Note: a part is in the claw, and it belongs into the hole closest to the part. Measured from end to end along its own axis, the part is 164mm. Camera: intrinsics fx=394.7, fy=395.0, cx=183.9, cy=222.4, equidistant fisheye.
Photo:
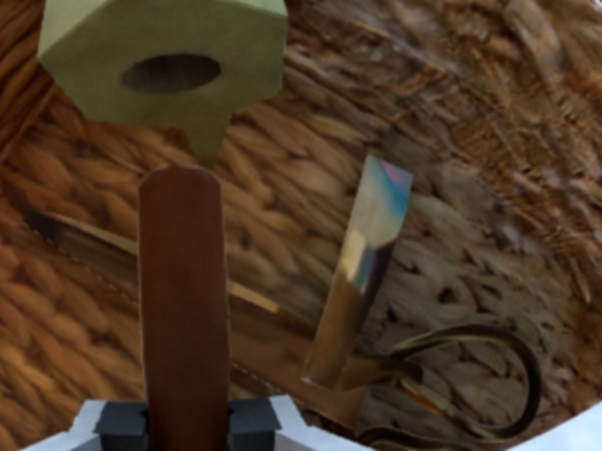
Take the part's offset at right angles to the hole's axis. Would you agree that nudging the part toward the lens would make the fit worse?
Yes
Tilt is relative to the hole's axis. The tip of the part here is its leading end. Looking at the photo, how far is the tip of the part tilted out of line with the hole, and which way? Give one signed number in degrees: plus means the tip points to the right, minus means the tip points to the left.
1.7°
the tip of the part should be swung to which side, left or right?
left
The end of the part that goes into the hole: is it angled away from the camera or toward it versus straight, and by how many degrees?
Toward the camera, 15.2°
